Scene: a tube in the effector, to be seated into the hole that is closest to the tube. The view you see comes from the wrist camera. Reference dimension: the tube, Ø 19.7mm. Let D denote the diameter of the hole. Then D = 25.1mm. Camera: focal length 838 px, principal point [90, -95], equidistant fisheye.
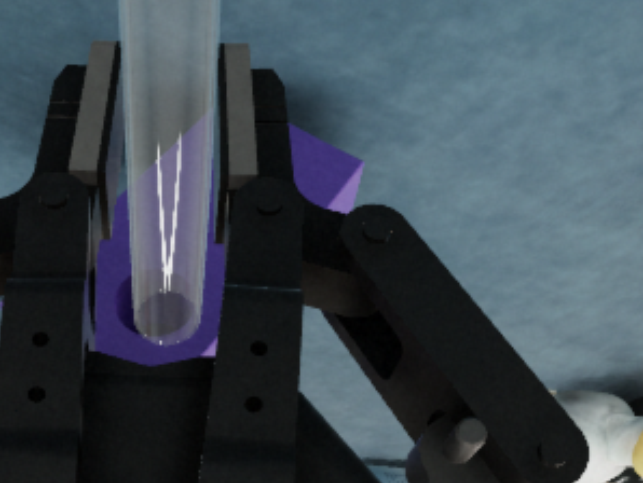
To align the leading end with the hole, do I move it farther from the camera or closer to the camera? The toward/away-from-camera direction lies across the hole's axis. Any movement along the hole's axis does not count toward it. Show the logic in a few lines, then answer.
Leading end at [167, 317], hole at [154, 301]
Gap along the axis ≈ 6.3 mm
Pushed straight in, it lands at [167, 326]
Its miss has a component of 25.6 px closer to the camera
Scale that way ≈ 2.76 px/mm
Offset = 25.6 / 2.76 = 9.3 mm
So: farther
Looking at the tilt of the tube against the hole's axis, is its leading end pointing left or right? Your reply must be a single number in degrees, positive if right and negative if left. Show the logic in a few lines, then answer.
Leading end at [167, 317]
50 mm back along its center line: [168, 223]
If it were straight, that would be at [166, 224]
The difference has a component of 1.9 px right
At about 3.98 px/mm, that's 1.9 / 3.98 = 0.5 mm
Its back end leans asin(0.5 / 50) = 1° that way, so its leading end points left
So: -1
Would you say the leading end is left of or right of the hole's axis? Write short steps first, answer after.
Leading end at [167, 317], hole at [154, 301]
Gap along the axis ≈ 6.3 mm
Pushed straight in, it lands at [167, 326]
Its miss has a component of 12.2 px right
Scale that way ≈ 3.28 px/mm
Offset = 12.2 / 3.28 = 3.7 mm
So: right
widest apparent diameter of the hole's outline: 81 px
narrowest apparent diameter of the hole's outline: 67 px
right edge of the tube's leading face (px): [200, 316]
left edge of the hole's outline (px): [114, 302]
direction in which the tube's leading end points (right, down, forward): [0.06, 0.84, 0.54]
